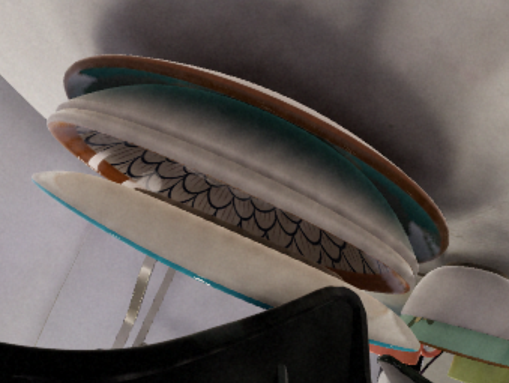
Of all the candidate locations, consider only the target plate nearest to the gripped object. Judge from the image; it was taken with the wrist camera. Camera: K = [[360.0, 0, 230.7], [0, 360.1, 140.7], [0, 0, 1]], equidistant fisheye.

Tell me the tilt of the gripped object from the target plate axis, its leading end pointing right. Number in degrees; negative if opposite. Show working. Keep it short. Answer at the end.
Leading end at [236, 239]
20 mm back along its center line: [220, 274]
If it were straight, that would be at [220, 273]
The difference has a component of 0.4 px right
At about 1.93 px/mm, that's 0.4 / 1.93 = 0.2 mm
Its rear end leans asin(0.2 / 20) = 1° that way, so its leading end points left
=> -1
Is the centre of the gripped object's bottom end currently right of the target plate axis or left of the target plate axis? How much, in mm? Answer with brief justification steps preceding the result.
Leading end at [236, 239], target plate at [221, 224]
Gap along the axis ≈ 4.1 mm
Pushed straight in, it lands at [239, 232]
Its miss has a component of 19.2 px right
Scale that way ≈ 1.9 px/mm
Offset = 19.2 / 1.9 = 10.1 mm
=> right, 10.1 mm
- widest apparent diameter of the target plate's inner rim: 387 px
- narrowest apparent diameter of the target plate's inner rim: 51 px
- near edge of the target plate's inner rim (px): [229, 185]
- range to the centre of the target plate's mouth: 19.2 cm
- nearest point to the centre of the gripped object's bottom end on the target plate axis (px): [218, 231]
